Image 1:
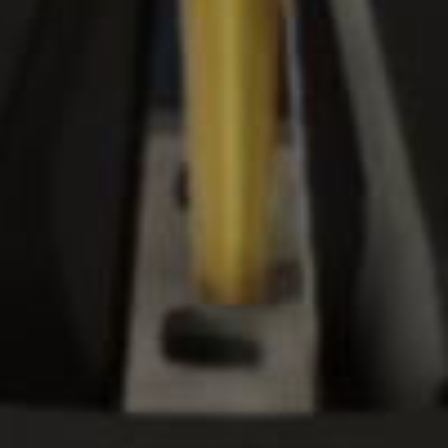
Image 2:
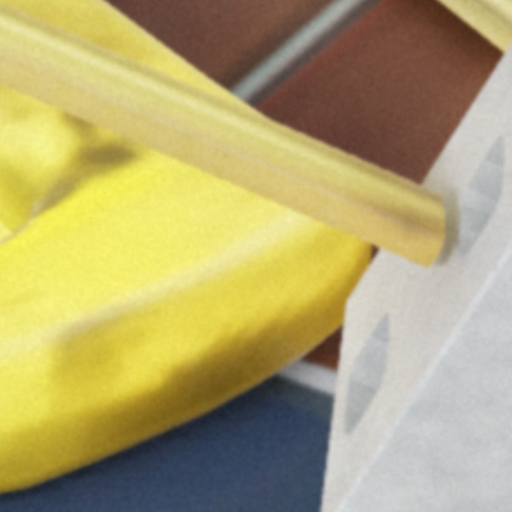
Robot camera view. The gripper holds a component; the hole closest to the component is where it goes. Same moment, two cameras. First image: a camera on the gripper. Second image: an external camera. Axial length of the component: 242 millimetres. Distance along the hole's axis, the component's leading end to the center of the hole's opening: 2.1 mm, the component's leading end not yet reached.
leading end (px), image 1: [229, 289]
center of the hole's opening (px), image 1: [215, 337]
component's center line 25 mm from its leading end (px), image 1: [229, 215]
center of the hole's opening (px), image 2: [481, 197]
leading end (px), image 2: [433, 230]
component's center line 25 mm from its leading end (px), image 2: [224, 140]
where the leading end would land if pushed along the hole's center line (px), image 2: [450, 238]
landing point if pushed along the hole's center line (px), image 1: [228, 295]
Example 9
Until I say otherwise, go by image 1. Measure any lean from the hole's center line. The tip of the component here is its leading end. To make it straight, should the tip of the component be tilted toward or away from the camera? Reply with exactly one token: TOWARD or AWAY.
TOWARD
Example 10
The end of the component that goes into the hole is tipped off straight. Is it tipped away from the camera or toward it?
away
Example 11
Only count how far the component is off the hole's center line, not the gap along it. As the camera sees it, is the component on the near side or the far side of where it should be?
the far side
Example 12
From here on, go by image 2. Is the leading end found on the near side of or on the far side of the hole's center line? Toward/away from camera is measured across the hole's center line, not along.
far side
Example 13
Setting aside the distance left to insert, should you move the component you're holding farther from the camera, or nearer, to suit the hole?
Nearer
